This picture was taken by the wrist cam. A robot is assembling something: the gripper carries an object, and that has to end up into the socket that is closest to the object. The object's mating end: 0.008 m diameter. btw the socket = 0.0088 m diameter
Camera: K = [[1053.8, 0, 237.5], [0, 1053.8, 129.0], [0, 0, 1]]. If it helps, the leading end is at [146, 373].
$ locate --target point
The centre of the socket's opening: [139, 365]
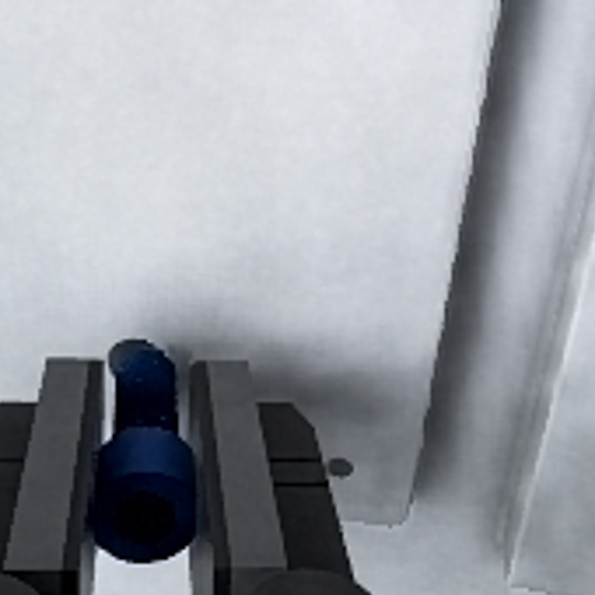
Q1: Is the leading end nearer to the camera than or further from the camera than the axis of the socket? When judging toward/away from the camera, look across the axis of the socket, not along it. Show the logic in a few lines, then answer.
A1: Leading end at [146, 373], socket at [139, 365]
Gap along the axis ≈ 4.2 mm
Pushed straight in, it lands at [153, 353]
Its miss has a component of 16.3 px nearer to the camera
Scale that way ≈ 5.55 px/mm
Offset = 16.3 / 5.55 = 2.9 mm
So: nearer

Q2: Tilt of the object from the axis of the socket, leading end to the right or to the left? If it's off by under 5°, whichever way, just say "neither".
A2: left

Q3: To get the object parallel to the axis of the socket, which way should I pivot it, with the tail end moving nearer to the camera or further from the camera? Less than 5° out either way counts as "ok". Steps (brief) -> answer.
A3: Leading end at [146, 373]
20 mm back along its center line: [145, 470]
If it were straight, that would be at [106, 486]
The difference has a component of 23.9 px nearer to the camera
At about 6.11 px/mm, that's 23.9 / 6.11 = 3.9 mm
Its tail end leans asin(3.9 / 20) = 11° that way, so its leading end points further from the camera
So: further

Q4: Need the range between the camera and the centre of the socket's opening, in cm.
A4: 15.0 cm

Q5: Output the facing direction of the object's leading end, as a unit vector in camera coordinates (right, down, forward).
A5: [-0.08, -0.34, 0.94]

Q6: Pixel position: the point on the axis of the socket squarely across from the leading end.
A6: [131, 385]
